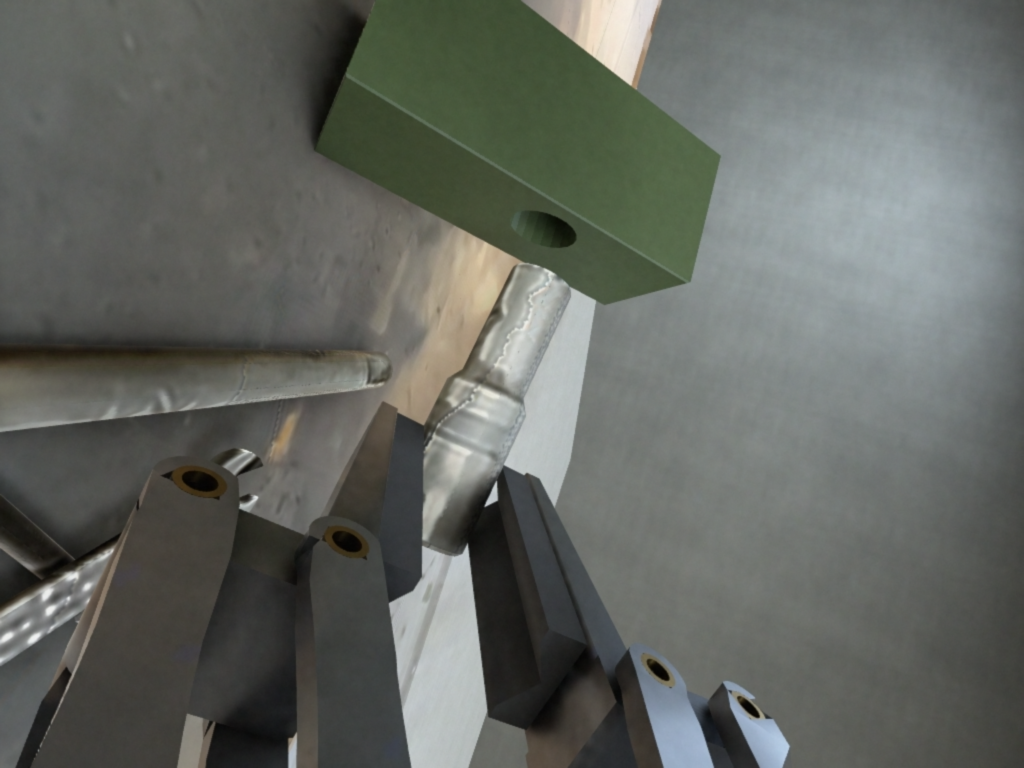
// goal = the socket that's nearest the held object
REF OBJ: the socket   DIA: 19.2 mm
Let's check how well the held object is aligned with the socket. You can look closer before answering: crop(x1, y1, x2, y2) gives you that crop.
crop(300, 140, 730, 570)
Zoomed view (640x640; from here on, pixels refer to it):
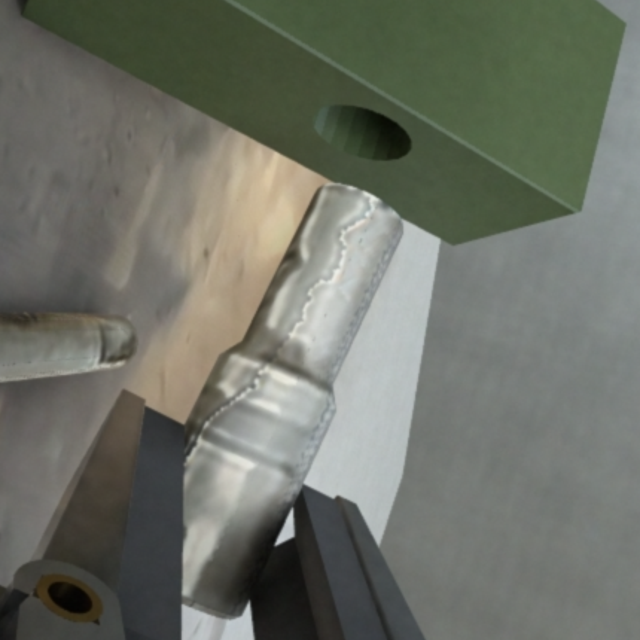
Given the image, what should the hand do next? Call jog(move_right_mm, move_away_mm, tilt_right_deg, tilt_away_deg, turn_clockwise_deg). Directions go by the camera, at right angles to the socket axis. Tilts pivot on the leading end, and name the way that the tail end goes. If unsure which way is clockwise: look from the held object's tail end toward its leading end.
jog(-3.8, -0.1, 8, -1, 0)
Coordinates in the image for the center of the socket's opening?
[362, 134]
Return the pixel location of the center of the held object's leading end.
[360, 209]
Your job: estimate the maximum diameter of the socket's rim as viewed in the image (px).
102 px
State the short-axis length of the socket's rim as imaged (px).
48 px
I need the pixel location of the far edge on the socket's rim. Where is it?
[355, 156]
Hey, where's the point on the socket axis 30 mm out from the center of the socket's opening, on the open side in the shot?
[317, 281]
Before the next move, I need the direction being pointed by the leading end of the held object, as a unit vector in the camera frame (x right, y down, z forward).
[0.42, -0.89, 0.18]
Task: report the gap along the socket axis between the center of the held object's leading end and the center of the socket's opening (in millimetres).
14.4 mm
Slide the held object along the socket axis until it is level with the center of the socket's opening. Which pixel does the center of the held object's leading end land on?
[381, 140]
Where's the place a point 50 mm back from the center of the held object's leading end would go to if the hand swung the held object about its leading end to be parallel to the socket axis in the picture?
[282, 471]
